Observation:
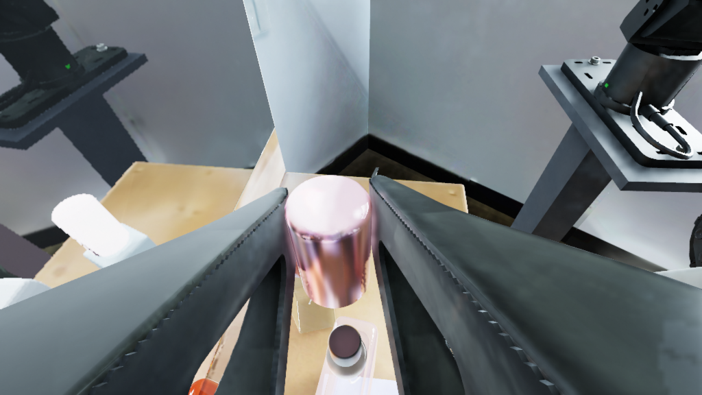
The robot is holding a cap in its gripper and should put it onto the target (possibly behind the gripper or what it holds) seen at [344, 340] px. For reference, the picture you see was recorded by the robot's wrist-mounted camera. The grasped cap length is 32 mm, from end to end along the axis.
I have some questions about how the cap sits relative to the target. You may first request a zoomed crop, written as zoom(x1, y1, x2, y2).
zoom(250, 160, 480, 390)
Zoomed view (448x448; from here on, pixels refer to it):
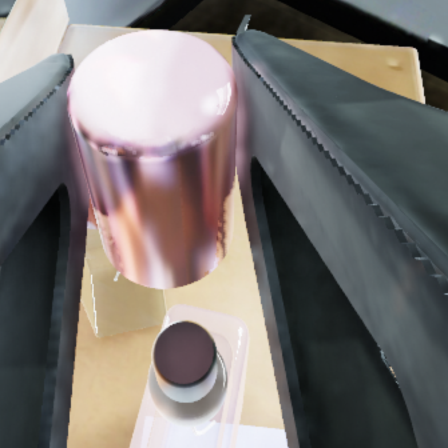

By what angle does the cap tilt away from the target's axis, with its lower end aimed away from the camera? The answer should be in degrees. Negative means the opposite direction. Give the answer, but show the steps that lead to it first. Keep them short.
Lower end at [167, 227]
30 mm back along its center line: [151, 82]
If it were straight, that would be at [150, 94]
The difference has a component of 12.5 px further from the camera
At about 6.92 px/mm, that's 12.5 / 6.92 = 1.8 mm
Its upper end leans asin(1.8 / 30) = 3° that way, so its lower end points nearer to the camera
Answer: -3

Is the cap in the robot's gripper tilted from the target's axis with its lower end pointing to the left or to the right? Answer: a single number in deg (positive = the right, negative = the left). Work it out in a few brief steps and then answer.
Lower end at [167, 227]
30 mm back along its center line: [151, 82]
If it were straight, that would be at [150, 94]
The difference has a component of 2.5 px to the right
At about 9.21 px/mm, that's 2.5 / 9.21 = 0.3 mm
Its upper end leans asin(0.3 / 30) = 1° that way, so its lower end points to the left
Answer: -1

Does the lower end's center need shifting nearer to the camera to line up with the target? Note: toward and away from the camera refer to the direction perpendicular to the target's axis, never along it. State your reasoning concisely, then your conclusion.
Lower end at [167, 227], target at [184, 351]
Gap along the axis ≈ 32.0 mm
Pushed straight on, it lands at [178, 310]
Its miss has a component of 41.6 px further from the camera
Scale that way ≈ 5.68 px/mm
Offset = 41.6 / 5.68 = 7.3 mm
Answer: yes
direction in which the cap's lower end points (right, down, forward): [0.03, 0.71, 0.70]
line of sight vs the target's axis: 17 deg
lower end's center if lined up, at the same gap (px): [174, 275]
